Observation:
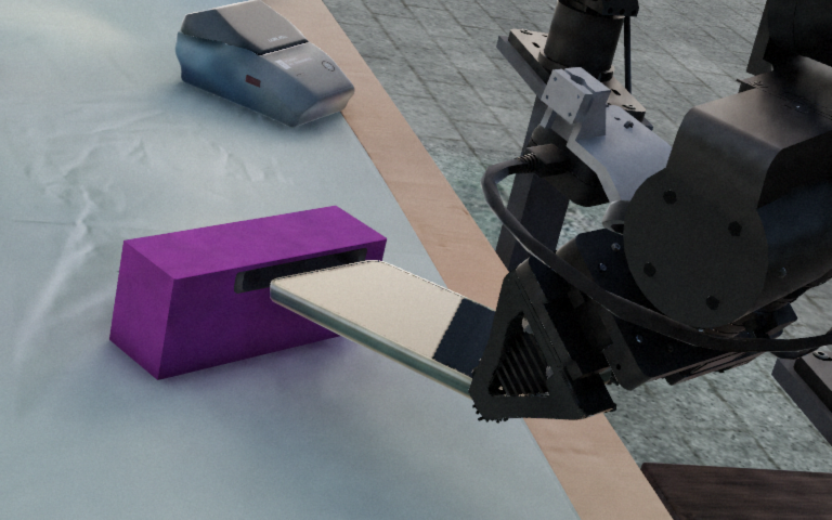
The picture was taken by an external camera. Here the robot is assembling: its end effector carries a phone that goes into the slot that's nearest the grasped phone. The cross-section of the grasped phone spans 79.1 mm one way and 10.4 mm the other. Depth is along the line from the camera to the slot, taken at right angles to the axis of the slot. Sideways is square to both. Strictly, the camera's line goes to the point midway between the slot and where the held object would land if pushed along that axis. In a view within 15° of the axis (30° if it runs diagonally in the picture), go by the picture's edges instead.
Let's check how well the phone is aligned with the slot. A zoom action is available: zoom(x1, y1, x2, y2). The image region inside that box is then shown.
zoom(90, 130, 480, 520)
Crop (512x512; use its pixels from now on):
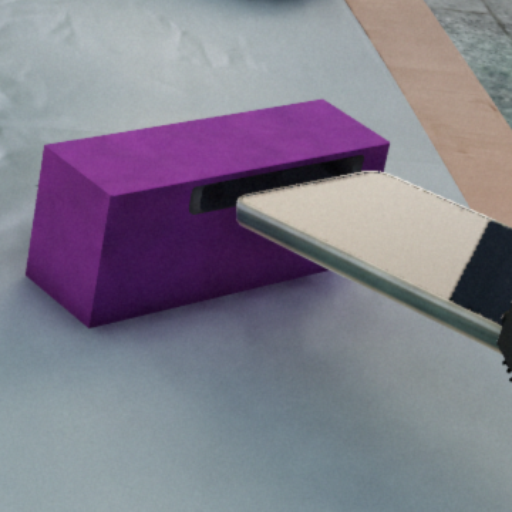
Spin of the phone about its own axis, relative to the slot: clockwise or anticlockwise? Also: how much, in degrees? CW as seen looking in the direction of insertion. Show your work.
Across its leading end, its midline runs from [302, 204] to [304, 181]
Matched to the slot, that would run from [302, 204] to [304, 181]
So it's rolled about 0°
So: 0°
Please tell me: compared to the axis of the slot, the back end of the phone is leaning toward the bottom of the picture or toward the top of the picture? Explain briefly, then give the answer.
Leading end at [303, 193]
50 mm back along its center line: [388, 232]
If it were straight, that would be at [385, 250]
The difference has a component of 16.0 px toward the top of the picture
At about 2.6 px/mm, that's 16.0 / 2.6 = 6.2 mm
Its back end leans asin(6.2 / 50) = 7° that way, so its leading end points toward the bottom of the picture
So: Up
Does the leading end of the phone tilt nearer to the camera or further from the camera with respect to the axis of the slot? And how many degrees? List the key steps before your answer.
If it were straight, the phone would be seen about 50° from end-on
It's seen about 46° from end-on
Its back end leans 50 - 46 = 4° nearer to the camera, so its leading end points further from the camera
So: 4° further
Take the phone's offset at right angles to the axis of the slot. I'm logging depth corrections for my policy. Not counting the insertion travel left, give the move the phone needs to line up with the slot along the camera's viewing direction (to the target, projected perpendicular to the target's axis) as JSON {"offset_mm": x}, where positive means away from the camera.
{"offset_mm": -3.8}
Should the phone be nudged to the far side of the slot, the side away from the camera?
No
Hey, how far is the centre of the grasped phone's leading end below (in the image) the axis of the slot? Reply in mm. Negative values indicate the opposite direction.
-2.6
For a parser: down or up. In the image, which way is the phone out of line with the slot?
up
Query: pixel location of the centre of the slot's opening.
[279, 184]
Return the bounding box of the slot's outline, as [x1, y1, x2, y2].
[198, 157, 355, 212]
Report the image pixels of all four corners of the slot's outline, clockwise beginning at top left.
[203, 186], [355, 157], [350, 181], [198, 212]
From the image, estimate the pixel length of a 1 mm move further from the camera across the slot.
1.6
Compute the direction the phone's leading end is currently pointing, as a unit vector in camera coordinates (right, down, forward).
[-0.69, -0.29, 0.66]
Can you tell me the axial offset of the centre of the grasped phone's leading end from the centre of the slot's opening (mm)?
10.1
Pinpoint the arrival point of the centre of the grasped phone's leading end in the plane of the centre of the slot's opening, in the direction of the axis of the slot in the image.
[287, 182]
